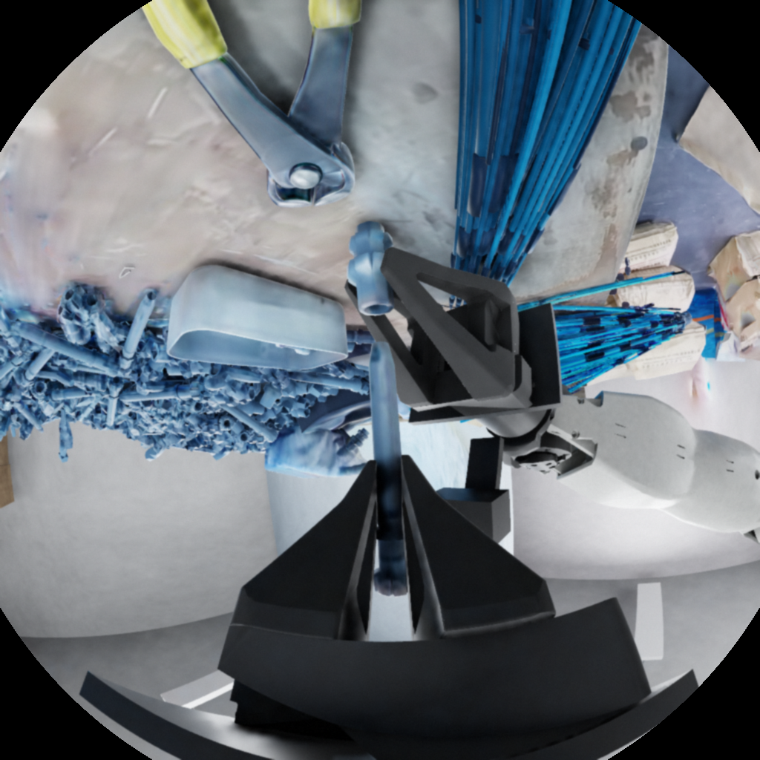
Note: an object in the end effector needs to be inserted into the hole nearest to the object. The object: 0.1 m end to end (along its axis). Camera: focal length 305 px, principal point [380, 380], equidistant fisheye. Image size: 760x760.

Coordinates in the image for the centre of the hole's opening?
[376, 309]
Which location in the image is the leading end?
[379, 344]
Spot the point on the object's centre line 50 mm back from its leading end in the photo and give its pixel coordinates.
[388, 470]
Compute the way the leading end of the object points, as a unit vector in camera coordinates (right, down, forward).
[-0.07, -0.97, 0.21]
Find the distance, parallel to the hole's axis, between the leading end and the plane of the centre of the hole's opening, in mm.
16 mm
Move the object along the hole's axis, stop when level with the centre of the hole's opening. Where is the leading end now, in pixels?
[376, 309]
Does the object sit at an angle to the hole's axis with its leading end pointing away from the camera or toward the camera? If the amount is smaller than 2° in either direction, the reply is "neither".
away
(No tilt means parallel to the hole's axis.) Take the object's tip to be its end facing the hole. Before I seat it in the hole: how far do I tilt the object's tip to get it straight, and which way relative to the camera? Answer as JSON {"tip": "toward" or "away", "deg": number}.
{"tip": "toward", "deg": 4}
